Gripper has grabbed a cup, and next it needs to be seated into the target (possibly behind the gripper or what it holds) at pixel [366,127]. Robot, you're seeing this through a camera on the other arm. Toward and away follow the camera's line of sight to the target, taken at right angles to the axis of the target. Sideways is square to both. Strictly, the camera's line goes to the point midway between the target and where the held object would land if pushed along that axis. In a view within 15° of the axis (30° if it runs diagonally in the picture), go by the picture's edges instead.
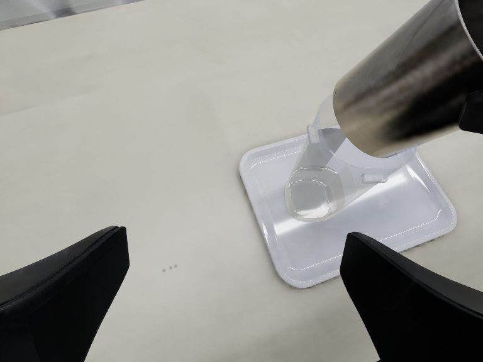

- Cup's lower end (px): (371, 113)
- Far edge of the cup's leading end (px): (389, 88)
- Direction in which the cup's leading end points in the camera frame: [-0.35, 0.24, 0.90]
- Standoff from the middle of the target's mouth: 19 mm
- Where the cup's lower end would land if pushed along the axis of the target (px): (360, 128)
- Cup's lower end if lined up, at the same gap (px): (378, 113)
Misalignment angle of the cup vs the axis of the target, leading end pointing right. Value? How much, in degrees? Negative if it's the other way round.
-19
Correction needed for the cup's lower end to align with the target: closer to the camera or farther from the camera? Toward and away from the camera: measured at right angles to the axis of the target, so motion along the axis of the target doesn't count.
Farther
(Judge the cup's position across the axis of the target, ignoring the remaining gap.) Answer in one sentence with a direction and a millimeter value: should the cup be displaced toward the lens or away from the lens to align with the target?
It should be displaced 3 mm away from the lens.
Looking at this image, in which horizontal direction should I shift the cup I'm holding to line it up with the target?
To the right.
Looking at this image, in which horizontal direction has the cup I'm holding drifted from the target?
To the left.
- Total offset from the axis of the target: 5 mm
